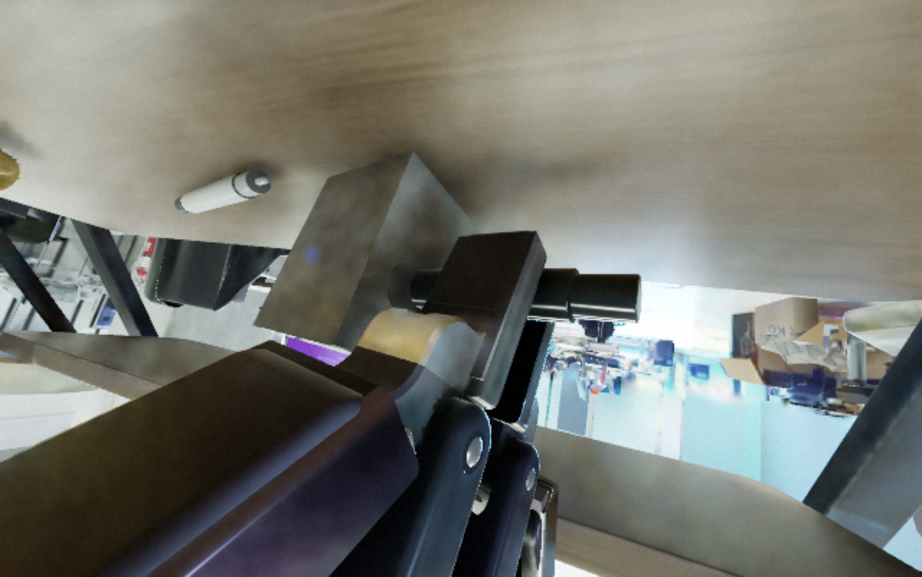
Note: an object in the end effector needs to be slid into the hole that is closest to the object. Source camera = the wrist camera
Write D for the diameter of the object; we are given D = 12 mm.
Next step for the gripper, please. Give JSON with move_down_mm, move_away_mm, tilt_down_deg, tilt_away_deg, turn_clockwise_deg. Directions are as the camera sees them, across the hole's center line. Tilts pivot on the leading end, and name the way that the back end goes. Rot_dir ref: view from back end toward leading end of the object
{"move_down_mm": -0.2, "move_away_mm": -1.5, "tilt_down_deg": 0, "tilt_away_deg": 1, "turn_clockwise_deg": 0}
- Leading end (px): (423, 289)
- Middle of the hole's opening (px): (408, 287)
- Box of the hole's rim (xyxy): [387, 261, 426, 314]
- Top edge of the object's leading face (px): (424, 269)
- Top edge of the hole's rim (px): (409, 260)
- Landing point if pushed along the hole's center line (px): (411, 288)
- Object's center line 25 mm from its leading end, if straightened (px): (496, 292)
